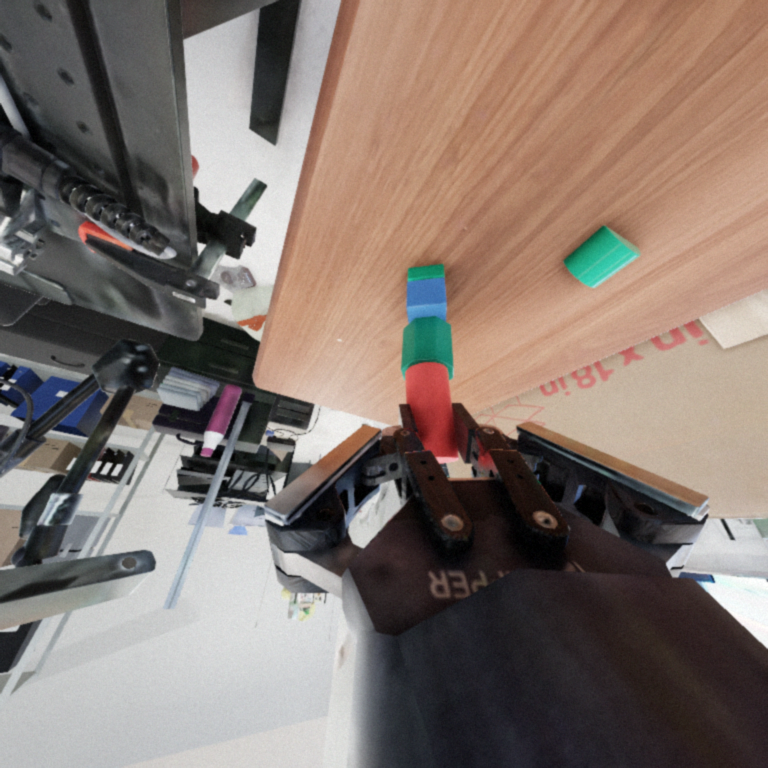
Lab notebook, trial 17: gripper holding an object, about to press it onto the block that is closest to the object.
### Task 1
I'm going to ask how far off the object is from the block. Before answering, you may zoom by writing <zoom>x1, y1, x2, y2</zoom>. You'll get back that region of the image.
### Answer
<zoom>330, 350, 490, 510</zoom>
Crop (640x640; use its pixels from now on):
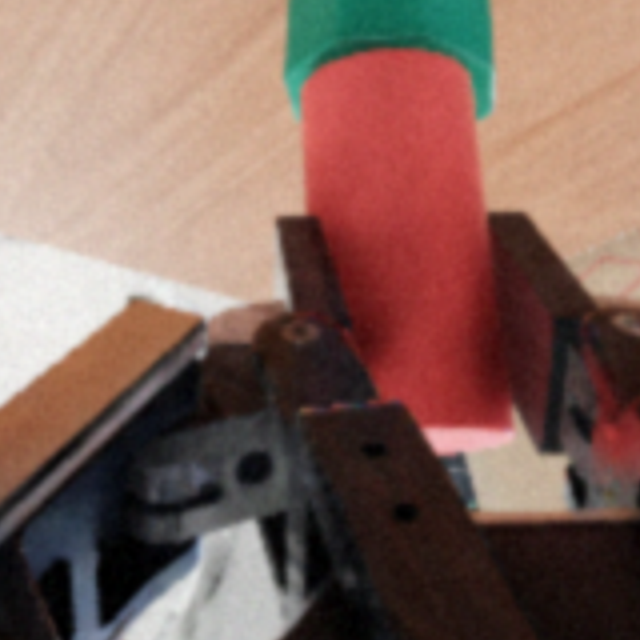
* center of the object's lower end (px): (384, 88)
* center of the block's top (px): (389, 98)
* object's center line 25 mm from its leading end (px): (396, 221)
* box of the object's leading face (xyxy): [299, 46, 470, 123]
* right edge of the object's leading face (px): (471, 81)
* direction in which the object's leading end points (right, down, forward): [-0.01, -0.91, 0.41]
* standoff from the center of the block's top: 3.3 mm
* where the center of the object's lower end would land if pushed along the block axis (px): (384, 72)
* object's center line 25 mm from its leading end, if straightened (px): (386, 215)
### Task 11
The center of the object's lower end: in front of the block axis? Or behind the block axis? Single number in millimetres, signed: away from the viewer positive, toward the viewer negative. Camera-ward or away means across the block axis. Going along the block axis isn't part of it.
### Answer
-8.4
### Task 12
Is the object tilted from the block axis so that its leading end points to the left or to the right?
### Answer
left
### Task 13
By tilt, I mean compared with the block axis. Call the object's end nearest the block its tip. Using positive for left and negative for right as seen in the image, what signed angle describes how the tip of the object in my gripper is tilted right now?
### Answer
3°
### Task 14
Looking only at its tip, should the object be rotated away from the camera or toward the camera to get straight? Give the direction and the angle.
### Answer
Away from the camera, 7°
